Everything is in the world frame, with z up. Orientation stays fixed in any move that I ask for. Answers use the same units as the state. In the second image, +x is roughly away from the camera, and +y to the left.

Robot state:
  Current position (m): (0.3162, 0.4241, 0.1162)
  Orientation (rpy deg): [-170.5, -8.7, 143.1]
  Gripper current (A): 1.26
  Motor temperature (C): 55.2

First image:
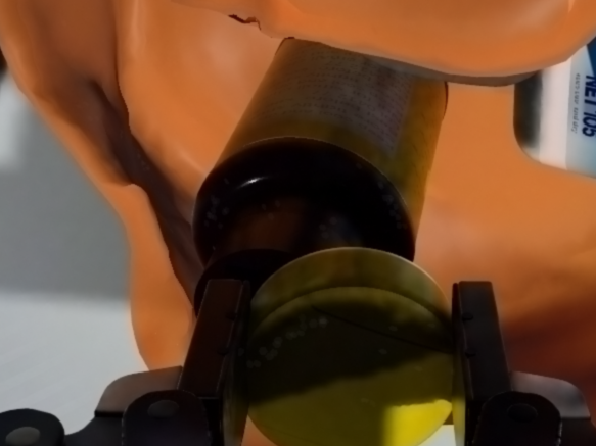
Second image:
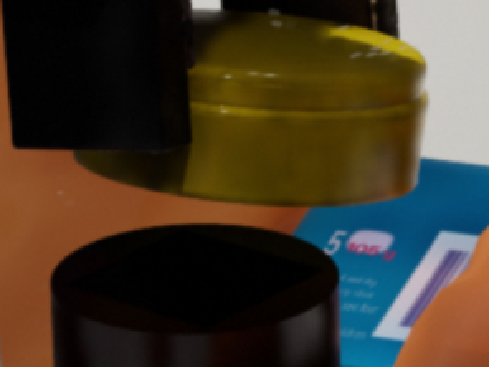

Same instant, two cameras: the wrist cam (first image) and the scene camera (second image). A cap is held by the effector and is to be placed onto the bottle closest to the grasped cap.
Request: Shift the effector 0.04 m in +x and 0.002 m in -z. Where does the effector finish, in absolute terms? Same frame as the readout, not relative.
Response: (0.3562, 0.4241, 0.1142)
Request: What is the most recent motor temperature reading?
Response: 55.2 C
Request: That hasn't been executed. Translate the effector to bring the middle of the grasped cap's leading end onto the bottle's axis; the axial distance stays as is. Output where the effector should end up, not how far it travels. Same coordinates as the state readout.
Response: (0.3004, 0.4310, 0.1162)
